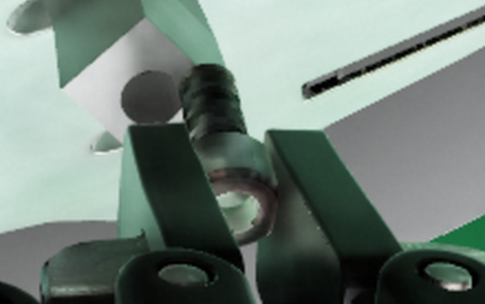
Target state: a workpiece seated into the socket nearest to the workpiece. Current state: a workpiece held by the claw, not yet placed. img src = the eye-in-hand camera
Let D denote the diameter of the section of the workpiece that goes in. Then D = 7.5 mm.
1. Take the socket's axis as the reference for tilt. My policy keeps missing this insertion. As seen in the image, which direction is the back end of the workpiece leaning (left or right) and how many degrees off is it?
Left, 3 degrees
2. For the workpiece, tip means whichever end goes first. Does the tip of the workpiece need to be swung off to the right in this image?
No.
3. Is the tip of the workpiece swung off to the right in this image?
Yes.
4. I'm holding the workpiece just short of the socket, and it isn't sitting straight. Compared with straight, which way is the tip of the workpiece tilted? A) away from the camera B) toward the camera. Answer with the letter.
B
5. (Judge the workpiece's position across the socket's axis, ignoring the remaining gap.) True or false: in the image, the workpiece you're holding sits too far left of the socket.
False
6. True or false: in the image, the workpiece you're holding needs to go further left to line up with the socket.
True
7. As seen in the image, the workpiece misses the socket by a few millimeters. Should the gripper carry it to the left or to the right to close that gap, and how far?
To the left, 7.4 mm
